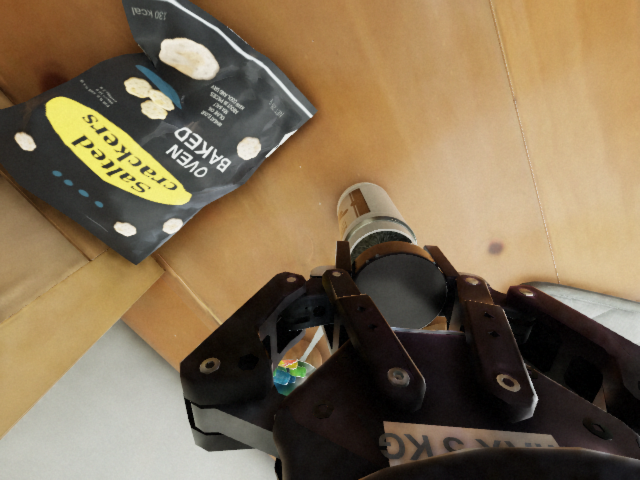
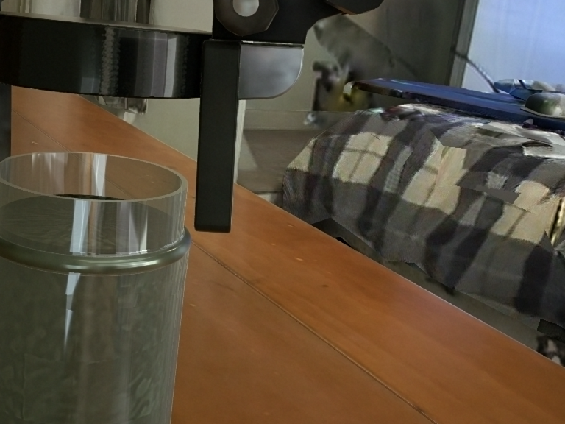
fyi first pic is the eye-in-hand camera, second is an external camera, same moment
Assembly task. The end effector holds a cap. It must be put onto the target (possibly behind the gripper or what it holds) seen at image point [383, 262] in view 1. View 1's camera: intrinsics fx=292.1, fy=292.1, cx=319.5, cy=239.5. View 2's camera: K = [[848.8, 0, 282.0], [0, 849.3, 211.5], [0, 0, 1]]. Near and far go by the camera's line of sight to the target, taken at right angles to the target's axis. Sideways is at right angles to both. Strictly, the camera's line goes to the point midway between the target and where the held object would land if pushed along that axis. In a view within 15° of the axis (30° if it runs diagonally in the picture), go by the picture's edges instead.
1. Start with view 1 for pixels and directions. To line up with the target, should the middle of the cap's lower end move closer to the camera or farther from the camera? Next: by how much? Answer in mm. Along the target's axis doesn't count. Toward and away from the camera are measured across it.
closer, 1 mm
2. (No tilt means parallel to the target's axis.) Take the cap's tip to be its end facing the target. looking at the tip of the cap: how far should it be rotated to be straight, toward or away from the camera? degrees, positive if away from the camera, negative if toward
-3°
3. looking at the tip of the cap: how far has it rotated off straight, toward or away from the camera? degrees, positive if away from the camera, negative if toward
+3°
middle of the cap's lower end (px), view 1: [391, 282]
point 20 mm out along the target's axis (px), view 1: [391, 283]
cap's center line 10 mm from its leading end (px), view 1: [396, 294]
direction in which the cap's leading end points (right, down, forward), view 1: [0.04, -0.39, 0.92]
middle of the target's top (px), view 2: [91, 174]
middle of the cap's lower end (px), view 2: [100, 84]
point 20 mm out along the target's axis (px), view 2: [98, 78]
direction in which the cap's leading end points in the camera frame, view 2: [-0.10, 0.97, 0.22]
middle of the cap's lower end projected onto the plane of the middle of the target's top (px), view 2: [94, 175]
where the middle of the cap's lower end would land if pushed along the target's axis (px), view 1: [384, 263]
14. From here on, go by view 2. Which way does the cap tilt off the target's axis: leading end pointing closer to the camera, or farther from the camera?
closer
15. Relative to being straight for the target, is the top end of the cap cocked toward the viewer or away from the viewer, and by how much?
Away from the viewer, 3°
